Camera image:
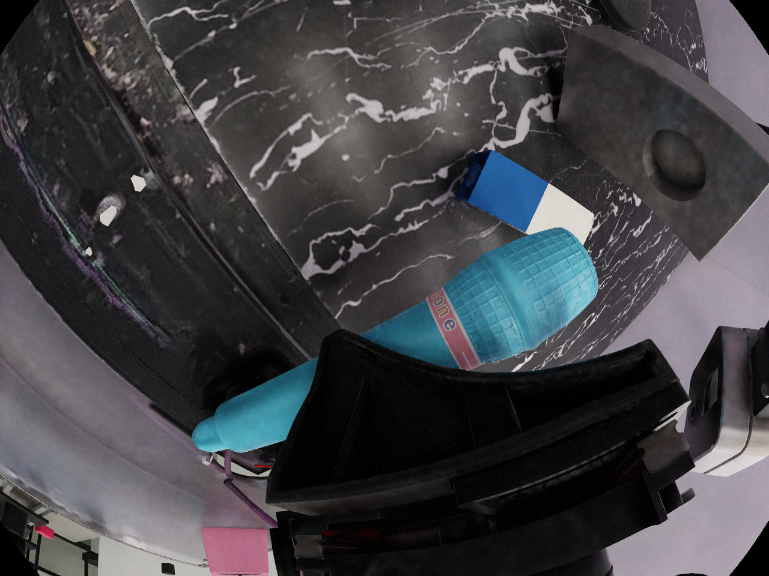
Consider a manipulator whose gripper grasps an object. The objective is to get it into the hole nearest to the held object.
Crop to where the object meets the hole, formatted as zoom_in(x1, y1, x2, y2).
zoom_in(330, 80, 730, 480)
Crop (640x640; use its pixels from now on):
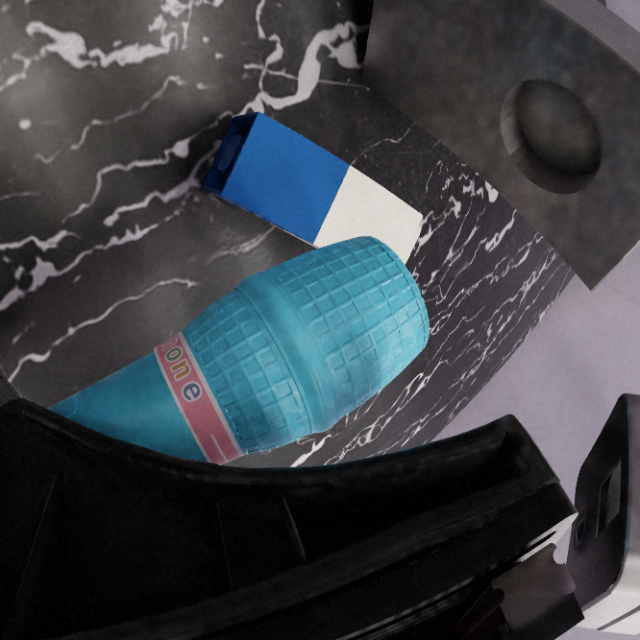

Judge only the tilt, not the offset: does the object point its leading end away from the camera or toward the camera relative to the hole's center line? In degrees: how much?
Toward, 11°

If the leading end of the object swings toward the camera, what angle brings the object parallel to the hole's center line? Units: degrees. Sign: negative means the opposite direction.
-11

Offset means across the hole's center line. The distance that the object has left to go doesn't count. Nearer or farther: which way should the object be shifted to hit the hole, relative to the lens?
Nearer

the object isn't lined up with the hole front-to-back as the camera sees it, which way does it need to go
forward, toward the camera
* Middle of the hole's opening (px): (549, 137)
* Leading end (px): (395, 290)
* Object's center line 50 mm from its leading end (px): (243, 376)
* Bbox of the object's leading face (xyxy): [361, 234, 433, 345]
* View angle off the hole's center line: 31°
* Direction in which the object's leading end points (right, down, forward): [0.87, -0.47, -0.18]
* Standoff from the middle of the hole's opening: 93.1 mm
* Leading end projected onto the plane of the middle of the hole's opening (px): (533, 165)
